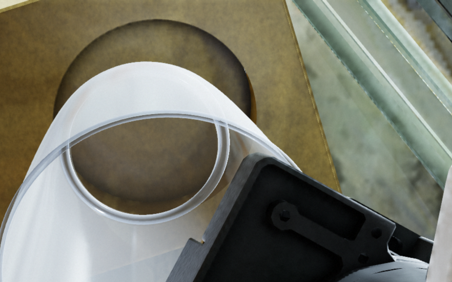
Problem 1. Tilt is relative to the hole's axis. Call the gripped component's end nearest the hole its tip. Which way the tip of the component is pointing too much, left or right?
It points too much to the right.
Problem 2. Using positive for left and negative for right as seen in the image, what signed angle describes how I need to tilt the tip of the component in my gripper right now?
2°
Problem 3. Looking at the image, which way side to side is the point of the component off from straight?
Right
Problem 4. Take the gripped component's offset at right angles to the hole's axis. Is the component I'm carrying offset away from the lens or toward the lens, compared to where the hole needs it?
It's offset away from the lens.
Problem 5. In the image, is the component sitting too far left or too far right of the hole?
Left
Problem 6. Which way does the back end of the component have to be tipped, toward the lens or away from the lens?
Toward the lens
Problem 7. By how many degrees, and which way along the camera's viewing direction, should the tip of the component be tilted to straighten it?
2° away from the camera
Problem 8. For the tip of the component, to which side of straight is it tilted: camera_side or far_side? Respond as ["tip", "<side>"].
["tip", "camera_side"]
